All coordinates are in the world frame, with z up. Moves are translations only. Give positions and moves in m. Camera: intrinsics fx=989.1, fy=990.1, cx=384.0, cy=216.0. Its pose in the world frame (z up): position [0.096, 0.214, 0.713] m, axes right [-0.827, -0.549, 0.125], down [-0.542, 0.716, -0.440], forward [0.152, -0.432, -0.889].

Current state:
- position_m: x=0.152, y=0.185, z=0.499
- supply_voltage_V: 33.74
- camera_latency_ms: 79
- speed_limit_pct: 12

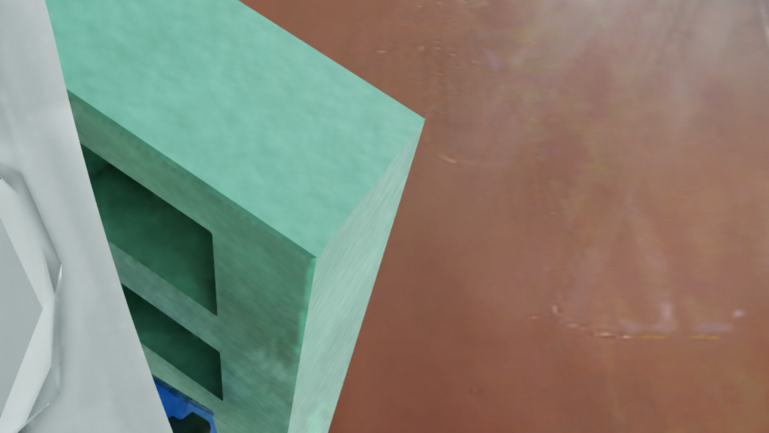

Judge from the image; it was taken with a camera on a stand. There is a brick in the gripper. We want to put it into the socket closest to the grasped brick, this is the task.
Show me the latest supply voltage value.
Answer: 33.74 V
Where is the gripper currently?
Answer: x=0.152, y=0.185, z=0.499
